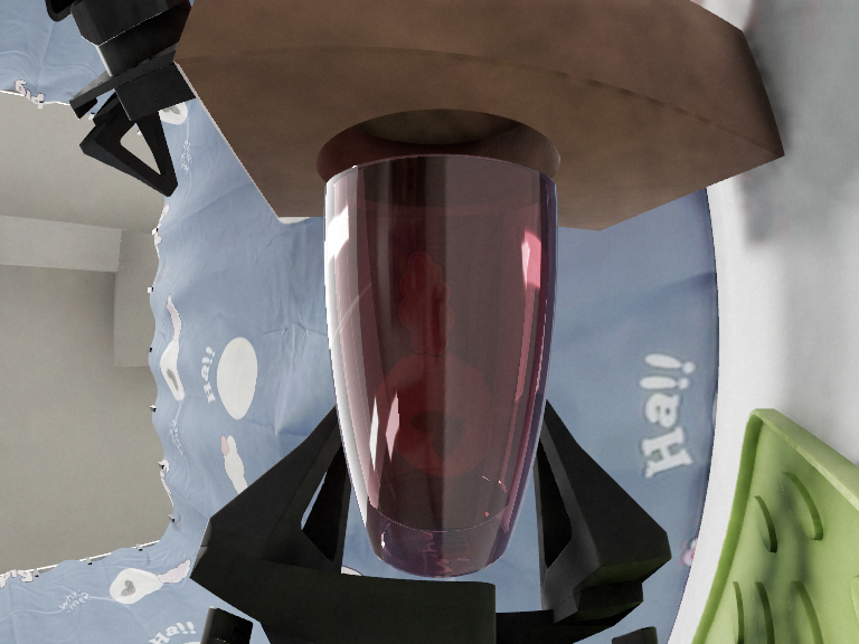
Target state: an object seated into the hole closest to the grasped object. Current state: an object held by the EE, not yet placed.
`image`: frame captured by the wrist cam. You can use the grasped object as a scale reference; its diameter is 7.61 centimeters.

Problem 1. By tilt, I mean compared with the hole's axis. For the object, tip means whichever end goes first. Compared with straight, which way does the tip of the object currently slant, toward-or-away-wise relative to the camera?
Toward the camera
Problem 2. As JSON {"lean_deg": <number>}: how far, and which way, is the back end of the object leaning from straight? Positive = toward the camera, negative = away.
{"lean_deg": -4.7}
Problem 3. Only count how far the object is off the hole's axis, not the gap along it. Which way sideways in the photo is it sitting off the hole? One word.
right
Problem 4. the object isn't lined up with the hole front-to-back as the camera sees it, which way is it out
back, away from the camera
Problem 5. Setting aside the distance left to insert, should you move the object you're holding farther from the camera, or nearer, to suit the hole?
Nearer
